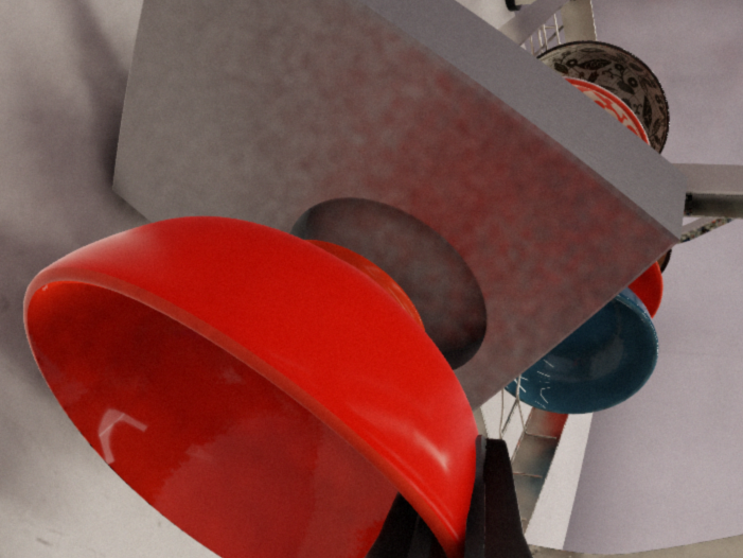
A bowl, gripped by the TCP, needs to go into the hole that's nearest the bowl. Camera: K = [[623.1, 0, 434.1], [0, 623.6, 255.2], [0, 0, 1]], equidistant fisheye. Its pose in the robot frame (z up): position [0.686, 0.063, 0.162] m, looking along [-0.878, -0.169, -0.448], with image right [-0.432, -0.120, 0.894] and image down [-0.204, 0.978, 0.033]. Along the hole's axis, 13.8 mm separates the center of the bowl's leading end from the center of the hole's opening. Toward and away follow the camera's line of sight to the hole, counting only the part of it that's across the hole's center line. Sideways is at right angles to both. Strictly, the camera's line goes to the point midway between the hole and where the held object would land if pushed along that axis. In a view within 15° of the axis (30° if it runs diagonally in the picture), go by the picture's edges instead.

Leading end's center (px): [341, 315]
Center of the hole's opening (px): [380, 294]
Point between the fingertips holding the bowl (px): [469, 487]
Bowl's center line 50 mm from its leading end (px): [234, 460]
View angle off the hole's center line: 49°
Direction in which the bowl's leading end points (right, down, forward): [0.38, -0.57, 0.73]
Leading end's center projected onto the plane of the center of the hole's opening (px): [365, 284]
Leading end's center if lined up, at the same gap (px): [357, 326]
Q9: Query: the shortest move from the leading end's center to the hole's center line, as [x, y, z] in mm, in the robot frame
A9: [-2.4, 2.3, 3.8]
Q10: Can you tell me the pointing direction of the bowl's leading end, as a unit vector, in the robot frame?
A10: [-0.68, -0.73, 0.00]
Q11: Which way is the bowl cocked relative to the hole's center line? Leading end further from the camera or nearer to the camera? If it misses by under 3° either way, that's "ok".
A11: ok
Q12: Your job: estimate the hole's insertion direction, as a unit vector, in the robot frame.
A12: [-0.69, -0.72, 0.00]
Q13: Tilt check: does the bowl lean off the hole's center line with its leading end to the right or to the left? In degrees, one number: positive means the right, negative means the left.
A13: 0
